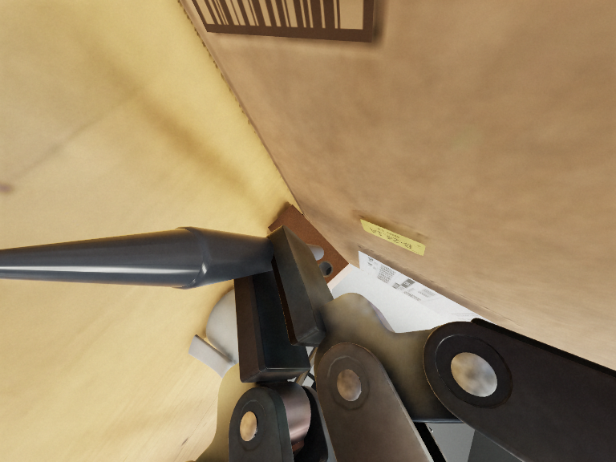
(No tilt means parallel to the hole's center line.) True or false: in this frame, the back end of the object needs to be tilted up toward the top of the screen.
True
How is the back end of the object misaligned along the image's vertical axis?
Tilted down
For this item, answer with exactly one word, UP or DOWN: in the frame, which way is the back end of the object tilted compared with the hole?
DOWN
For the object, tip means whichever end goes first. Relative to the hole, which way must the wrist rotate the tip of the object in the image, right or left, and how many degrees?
Right, 2 degrees
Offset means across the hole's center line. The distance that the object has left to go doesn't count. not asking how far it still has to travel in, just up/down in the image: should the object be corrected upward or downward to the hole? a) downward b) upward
a
